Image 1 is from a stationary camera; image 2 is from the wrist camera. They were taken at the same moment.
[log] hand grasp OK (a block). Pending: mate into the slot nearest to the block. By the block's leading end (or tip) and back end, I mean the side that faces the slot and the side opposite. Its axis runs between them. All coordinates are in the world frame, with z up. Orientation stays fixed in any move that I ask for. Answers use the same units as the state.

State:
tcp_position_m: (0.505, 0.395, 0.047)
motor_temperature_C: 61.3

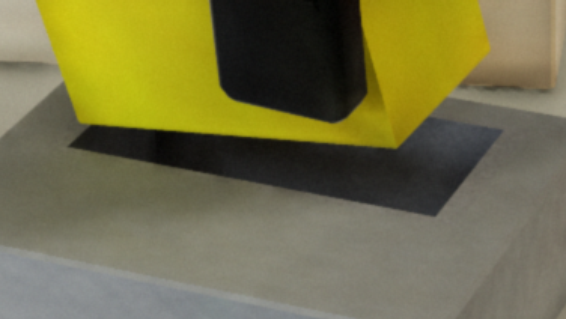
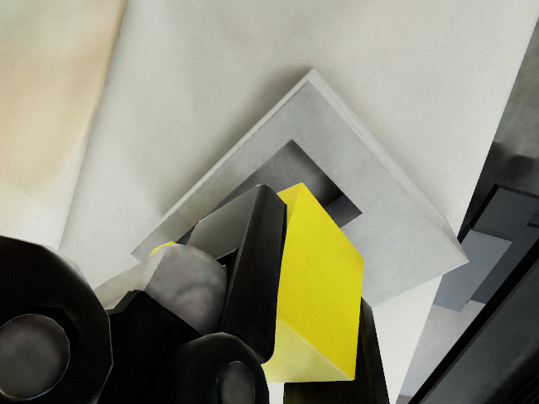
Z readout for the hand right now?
0.047
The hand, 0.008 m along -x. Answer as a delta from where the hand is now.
(-0.008, 0.000, 0.000)
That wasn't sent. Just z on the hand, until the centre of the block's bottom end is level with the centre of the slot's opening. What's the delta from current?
(0.000, 0.000, -0.009)
